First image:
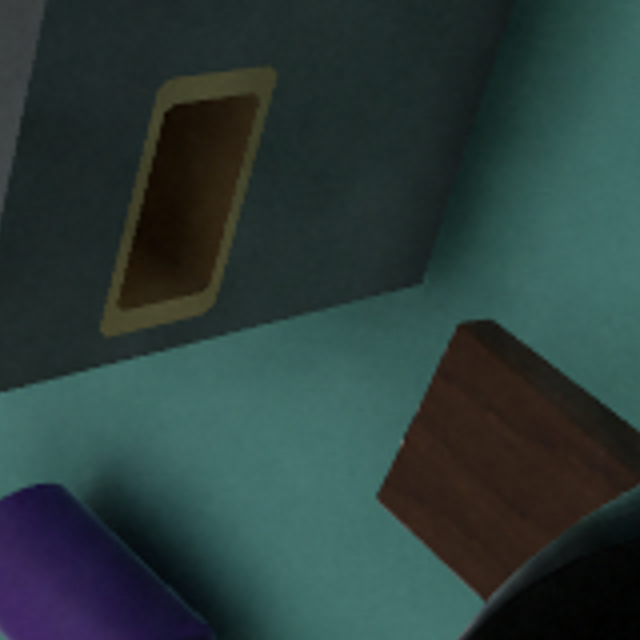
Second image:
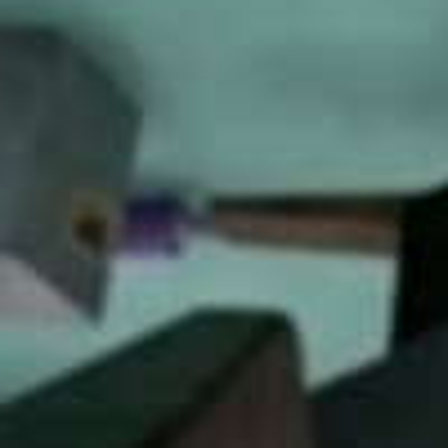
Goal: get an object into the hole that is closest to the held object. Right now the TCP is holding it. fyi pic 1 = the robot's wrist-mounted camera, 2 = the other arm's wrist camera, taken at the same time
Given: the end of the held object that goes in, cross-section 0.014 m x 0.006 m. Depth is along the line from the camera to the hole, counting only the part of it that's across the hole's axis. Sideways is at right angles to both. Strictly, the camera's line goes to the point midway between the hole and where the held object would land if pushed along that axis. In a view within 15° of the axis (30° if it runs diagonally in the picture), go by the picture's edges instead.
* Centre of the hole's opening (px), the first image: [188, 202]
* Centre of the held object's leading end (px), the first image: [429, 407]
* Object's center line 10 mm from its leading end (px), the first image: [539, 499]
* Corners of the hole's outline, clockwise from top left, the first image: [166, 105], [262, 91], [208, 291], [115, 313]
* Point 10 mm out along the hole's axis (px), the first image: [286, 283]
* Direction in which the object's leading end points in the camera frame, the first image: [-0.74, -0.56, 0.38]
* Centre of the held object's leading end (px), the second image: [216, 220]
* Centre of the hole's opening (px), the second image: [92, 227]
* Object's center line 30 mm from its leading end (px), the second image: [379, 224]
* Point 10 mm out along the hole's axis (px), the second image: [145, 228]
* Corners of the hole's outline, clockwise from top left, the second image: [80, 191], [112, 220], [104, 262], [71, 234]
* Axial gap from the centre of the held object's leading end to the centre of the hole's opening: 22 mm
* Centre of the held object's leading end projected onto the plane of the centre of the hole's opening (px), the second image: [99, 217]
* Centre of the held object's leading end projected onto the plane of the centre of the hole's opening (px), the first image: [210, 226]

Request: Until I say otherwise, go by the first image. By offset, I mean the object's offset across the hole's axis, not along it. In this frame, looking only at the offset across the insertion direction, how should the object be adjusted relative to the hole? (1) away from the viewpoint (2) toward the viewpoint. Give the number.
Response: 2

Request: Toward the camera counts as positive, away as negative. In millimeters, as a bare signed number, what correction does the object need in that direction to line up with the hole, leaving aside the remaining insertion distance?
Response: 3

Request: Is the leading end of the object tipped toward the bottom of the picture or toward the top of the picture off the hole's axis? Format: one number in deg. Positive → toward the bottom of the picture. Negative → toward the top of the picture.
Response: -0.4

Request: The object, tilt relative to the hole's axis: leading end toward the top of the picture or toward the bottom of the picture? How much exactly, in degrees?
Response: Up, 0.4°

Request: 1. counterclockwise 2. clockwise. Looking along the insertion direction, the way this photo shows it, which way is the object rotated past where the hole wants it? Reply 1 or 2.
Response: 2

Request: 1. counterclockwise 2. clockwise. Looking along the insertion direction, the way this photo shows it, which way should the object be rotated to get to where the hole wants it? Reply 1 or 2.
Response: 1

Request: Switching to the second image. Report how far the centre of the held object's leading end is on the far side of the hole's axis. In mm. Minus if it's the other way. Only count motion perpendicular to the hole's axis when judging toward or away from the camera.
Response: 3

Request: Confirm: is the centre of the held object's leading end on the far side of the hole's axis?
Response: Yes

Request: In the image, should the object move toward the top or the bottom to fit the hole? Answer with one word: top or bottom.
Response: bottom
